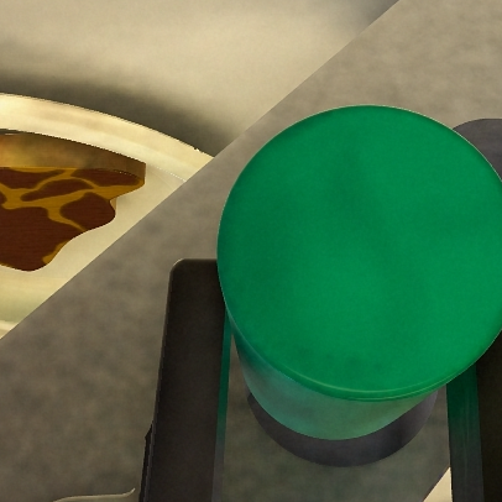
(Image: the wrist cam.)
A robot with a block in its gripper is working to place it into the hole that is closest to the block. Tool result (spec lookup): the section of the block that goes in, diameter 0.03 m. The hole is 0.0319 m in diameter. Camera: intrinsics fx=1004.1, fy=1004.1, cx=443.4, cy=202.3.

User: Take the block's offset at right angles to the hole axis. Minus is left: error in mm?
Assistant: -2.3 mm
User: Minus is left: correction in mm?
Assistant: 2.3 mm
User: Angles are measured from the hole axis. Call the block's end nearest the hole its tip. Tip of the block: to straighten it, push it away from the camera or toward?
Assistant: Toward
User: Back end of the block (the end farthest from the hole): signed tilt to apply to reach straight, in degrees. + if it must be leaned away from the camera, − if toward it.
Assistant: 15°
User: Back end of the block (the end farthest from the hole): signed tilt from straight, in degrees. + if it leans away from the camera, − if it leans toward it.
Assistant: -15°
